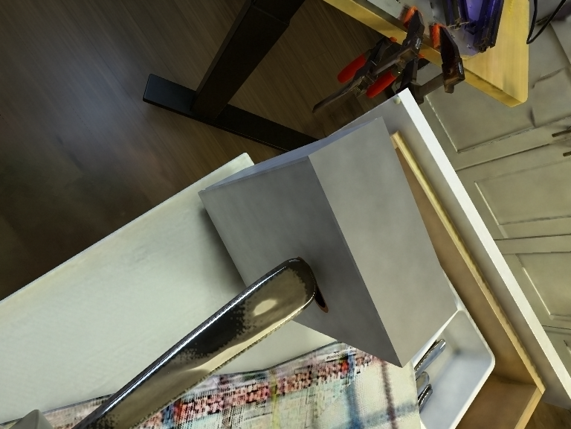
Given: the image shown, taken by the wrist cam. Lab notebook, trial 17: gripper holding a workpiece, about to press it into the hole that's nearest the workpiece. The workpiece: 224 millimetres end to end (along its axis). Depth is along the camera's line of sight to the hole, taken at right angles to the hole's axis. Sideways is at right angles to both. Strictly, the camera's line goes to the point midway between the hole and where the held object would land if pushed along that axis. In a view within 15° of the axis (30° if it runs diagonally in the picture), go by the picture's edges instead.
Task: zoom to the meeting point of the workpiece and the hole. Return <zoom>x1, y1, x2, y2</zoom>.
<zoom>80, 170, 330, 420</zoom>
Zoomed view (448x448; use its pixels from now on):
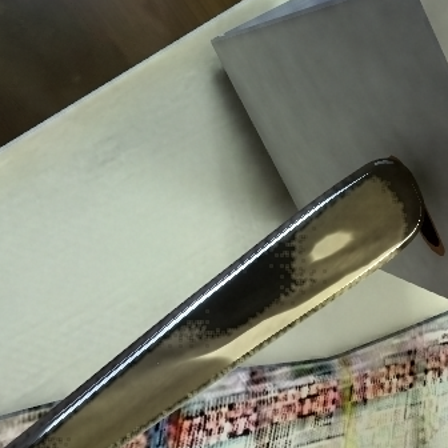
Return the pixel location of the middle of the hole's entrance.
[415, 206]
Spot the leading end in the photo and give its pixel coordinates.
[415, 184]
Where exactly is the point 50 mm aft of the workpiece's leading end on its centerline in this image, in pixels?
[204, 339]
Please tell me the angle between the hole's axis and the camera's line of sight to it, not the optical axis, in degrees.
66°
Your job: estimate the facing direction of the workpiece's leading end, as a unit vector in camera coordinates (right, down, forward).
[0.75, -0.45, 0.49]
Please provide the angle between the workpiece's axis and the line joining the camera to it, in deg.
62°
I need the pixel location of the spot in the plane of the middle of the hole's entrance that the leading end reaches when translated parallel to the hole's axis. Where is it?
[419, 181]
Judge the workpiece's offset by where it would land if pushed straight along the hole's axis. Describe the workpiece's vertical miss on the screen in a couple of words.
Too far up
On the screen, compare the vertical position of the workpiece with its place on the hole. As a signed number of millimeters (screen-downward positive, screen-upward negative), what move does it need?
+3.7 mm
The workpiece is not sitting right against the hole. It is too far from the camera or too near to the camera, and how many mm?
Too near to the camera, by 9.2 mm.
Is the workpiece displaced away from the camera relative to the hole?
No
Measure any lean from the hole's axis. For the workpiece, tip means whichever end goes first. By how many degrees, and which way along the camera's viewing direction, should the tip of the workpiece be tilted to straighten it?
3° toward the camera
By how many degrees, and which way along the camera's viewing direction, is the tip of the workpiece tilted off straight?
3° away from the camera
